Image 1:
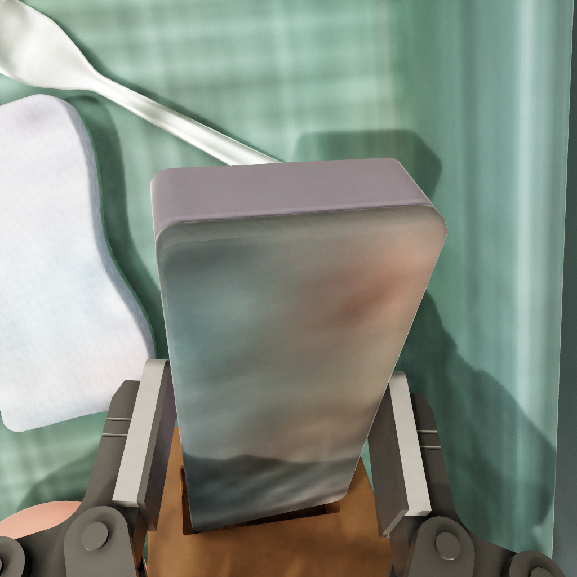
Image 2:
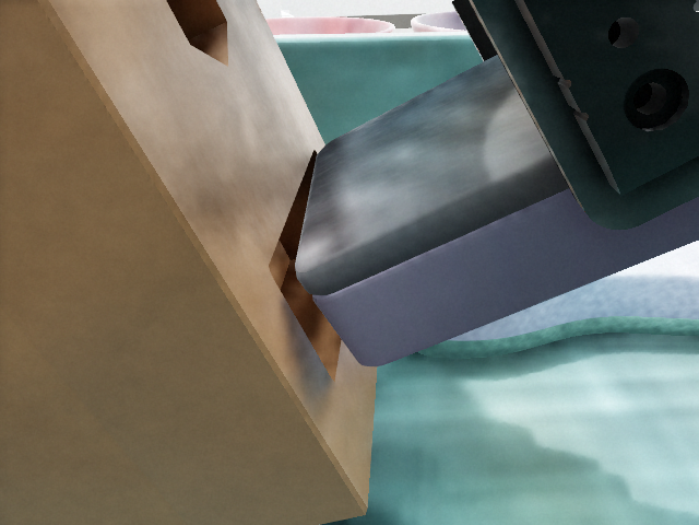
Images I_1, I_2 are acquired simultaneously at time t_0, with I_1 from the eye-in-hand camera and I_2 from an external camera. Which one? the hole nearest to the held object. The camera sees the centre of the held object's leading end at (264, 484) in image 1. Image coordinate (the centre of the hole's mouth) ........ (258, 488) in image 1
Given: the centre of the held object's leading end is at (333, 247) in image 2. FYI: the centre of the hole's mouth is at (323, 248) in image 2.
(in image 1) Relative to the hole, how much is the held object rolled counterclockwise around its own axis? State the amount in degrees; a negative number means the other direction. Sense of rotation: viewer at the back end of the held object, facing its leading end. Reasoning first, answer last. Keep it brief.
Across its leading end, its midline runs from (192, 499) to (332, 470)
Matched to the hole, that would run from (191, 495) to (333, 474)
So it's rolled about 3° counterclockwise
So: 3

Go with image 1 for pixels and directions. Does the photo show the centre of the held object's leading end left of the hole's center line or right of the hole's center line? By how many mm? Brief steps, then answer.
Leading end at (264, 484), hole at (258, 488)
Gap along the axis ≈ 2.8 mm
Pushed straight in, it lands at (263, 488)
Its miss has a component of 5.0 px right
Scale that way ≈ 2.83 px/mm
Offset = 5.0 / 2.83 = 1.8 mm
So: right, 1.8 mm

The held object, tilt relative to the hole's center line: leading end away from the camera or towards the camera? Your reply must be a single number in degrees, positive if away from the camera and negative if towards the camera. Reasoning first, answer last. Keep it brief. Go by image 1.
Leading end at (264, 484)
50 mm back along its center line: (273, 405)
If it were straight, that would be at (276, 391)
The difference has a component of 13.5 px towards the camera
At about 2.81 px/mm, that's 13.5 / 2.81 = 4.8 mm
Its back end leans asin(4.8 / 50) = 6° that way, so its leading end points away from the camera
So: 6
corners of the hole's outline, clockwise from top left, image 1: (179, 465), (323, 448), (341, 511), (181, 535)
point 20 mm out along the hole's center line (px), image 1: (262, 456)
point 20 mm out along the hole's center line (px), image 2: (415, 216)
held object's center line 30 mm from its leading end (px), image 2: (473, 181)
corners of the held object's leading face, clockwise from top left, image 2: (314, 150), (362, 228), (359, 372), (288, 276)
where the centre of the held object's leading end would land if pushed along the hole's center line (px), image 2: (321, 251)

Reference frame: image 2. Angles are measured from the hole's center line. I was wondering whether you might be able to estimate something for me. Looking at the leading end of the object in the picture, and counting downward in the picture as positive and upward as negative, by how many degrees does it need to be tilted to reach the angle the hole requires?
-5°

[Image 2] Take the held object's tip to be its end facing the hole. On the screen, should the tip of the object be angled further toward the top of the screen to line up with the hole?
Yes
